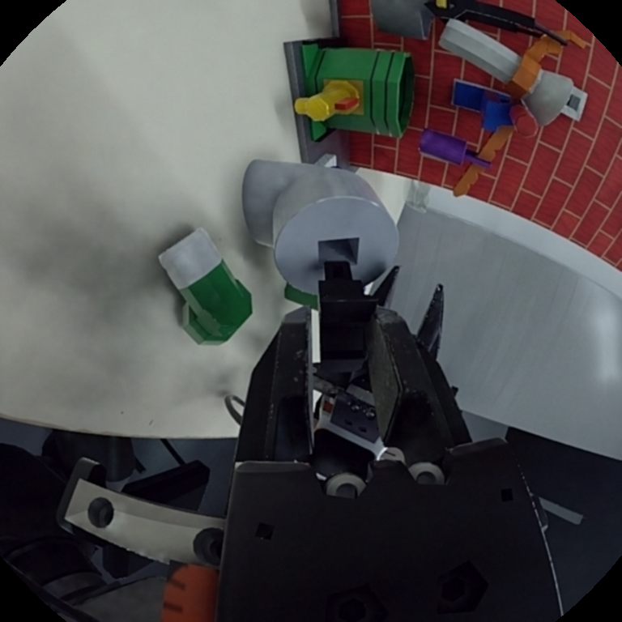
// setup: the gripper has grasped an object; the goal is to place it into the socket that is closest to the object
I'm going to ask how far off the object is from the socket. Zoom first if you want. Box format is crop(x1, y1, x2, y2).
crop(260, 240, 440, 420)
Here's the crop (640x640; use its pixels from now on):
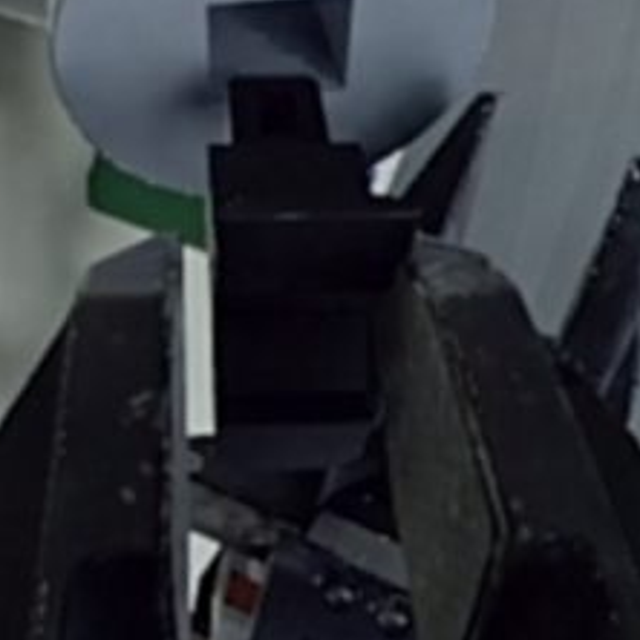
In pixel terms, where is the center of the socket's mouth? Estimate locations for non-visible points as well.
[279, 49]
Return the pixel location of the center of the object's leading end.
[269, 96]
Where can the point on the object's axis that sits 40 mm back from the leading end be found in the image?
[298, 336]
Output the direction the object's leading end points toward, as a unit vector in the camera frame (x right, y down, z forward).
[-0.01, -0.74, 0.67]
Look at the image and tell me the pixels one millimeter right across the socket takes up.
7.5
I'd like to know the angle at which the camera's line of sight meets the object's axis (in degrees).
38.9°
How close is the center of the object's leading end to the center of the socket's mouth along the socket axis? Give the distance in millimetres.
3.6 mm
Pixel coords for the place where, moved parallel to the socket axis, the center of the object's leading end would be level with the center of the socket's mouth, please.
[265, 79]
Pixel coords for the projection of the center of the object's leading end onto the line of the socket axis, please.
[284, 66]
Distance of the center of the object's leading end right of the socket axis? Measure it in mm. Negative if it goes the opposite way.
-3.0
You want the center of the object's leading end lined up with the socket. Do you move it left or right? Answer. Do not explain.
Right
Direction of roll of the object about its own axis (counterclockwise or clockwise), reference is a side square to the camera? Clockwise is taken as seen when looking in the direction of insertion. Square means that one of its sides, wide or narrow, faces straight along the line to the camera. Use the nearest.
Clockwise
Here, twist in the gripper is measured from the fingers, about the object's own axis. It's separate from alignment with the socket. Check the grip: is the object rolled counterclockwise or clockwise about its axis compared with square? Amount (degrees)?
Clockwise, 0.5°
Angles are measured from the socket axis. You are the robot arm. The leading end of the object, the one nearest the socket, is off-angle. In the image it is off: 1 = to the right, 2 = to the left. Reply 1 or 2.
1
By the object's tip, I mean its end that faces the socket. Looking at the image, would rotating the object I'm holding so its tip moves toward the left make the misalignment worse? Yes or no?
No
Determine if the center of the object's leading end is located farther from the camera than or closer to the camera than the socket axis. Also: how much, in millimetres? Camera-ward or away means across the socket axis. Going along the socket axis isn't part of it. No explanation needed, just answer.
Farther, 4.6 mm
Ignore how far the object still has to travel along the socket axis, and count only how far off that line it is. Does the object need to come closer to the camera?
Yes.
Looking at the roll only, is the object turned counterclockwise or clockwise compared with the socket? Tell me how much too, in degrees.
Clockwise, 2.0°
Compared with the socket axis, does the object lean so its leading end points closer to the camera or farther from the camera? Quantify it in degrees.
Farther, 4.9°
